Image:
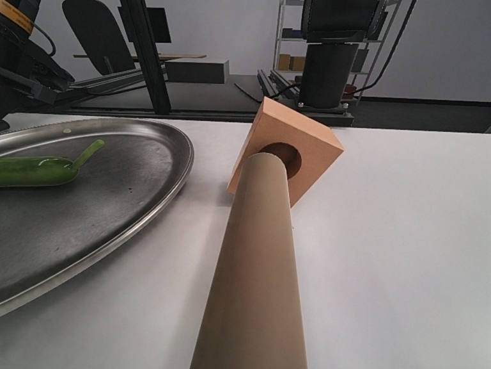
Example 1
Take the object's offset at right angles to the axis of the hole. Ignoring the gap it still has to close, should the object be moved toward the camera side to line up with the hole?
No
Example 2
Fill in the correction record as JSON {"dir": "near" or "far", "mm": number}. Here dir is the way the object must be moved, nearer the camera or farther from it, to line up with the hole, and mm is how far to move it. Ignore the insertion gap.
{"dir": "far", "mm": 1.4}
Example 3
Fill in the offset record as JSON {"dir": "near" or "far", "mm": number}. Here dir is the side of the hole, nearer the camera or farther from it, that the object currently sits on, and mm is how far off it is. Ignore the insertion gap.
{"dir": "near", "mm": 1.4}
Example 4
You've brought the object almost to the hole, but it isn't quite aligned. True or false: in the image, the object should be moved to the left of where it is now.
False
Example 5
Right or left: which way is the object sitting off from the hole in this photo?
left
